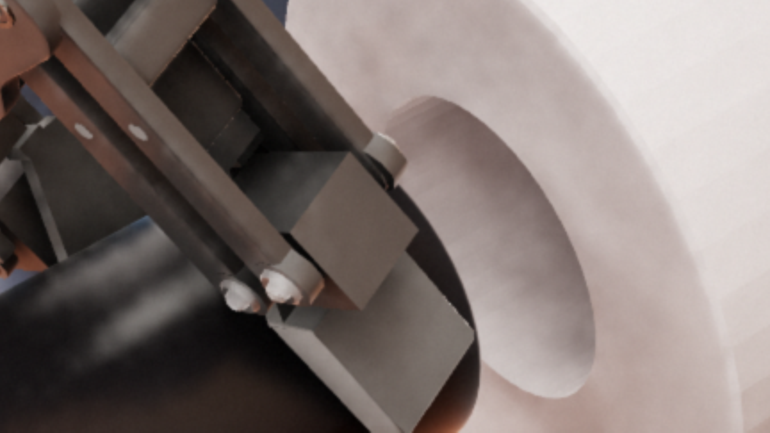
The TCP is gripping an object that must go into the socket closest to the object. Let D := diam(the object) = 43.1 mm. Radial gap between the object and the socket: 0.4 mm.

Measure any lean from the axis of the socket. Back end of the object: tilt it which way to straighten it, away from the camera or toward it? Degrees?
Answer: Away from the camera, 7°
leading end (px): [365, 287]
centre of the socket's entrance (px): [483, 248]
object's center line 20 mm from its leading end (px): [243, 356]
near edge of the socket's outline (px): [554, 209]
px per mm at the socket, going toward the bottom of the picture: 7.7
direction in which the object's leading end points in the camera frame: [0.79, -0.38, 0.49]
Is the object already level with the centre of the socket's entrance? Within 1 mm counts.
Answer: no
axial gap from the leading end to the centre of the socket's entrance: 18 mm
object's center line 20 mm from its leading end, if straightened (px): [235, 359]
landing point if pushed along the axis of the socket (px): [473, 228]
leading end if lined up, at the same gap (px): [375, 307]
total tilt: 7 deg
